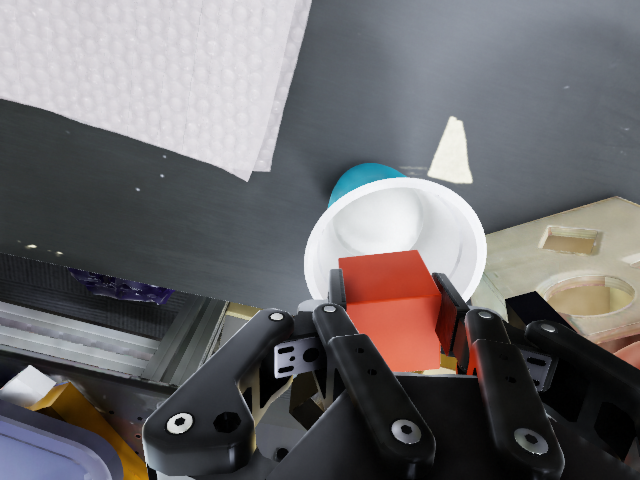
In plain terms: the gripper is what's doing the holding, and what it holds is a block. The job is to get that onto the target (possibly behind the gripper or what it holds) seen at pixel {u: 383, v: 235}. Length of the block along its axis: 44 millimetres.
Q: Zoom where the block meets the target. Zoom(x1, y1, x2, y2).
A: zoom(260, 130, 460, 330)
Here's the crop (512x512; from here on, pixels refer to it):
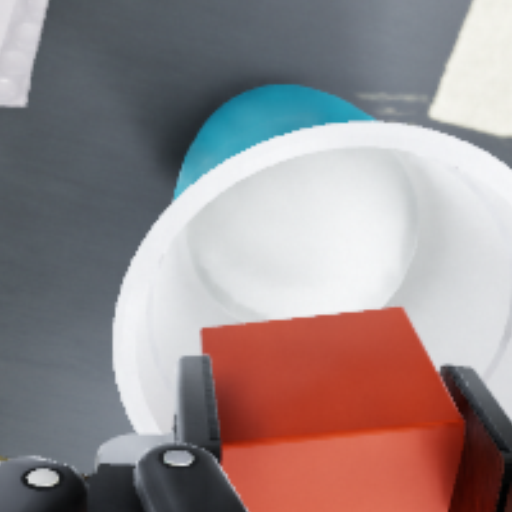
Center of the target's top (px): (317,270)
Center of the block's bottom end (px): (306,401)
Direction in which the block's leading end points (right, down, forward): [0.02, -0.43, 0.90]
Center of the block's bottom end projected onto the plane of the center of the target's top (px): (283,316)
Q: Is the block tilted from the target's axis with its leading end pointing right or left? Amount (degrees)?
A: Right, 1 deg
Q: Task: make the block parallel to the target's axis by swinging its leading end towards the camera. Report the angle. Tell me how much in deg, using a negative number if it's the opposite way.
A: 0
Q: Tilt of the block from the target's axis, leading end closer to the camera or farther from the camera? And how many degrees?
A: 0 deg
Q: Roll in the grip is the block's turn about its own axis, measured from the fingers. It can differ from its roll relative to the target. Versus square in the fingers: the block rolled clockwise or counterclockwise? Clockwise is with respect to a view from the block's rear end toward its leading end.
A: Counterclockwise
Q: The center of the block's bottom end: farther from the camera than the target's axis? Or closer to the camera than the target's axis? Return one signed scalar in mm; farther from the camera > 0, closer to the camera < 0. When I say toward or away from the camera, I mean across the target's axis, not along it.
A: 10
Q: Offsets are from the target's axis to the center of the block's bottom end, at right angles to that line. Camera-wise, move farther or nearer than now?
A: Nearer
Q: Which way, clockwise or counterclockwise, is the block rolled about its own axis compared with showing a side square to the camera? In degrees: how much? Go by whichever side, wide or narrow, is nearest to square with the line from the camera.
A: Clockwise, 9 deg
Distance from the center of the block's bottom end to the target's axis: 16 mm
